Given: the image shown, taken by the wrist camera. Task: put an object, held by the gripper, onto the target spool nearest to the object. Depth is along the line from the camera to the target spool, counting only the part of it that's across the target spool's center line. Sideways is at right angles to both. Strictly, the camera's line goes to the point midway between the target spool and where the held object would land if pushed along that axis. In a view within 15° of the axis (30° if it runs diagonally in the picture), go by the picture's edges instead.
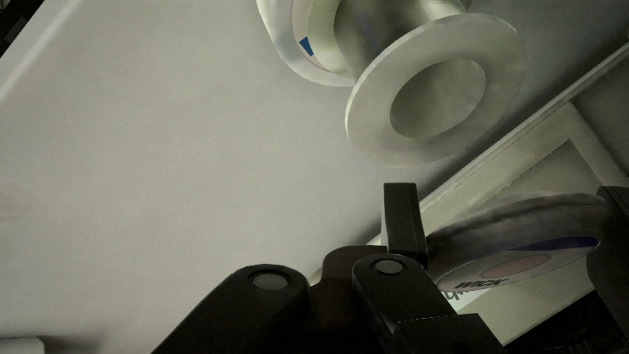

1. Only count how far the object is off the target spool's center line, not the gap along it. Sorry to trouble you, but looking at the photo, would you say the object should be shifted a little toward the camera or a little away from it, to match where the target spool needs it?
toward
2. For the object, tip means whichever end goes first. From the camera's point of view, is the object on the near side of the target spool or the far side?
The far side.
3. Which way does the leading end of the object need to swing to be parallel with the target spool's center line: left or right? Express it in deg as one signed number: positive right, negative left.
-11
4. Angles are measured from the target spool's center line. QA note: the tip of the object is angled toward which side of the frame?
Right
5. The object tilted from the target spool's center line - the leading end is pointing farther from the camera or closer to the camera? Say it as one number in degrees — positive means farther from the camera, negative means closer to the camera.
-11
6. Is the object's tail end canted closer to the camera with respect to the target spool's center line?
no
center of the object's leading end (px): (498, 216)
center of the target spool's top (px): (439, 100)
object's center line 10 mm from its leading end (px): (513, 260)
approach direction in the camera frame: [-0.30, -0.76, 0.58]
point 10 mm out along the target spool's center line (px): (458, 134)
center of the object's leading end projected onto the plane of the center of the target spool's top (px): (454, 136)
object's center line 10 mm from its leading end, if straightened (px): (520, 254)
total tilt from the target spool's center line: 16 degrees
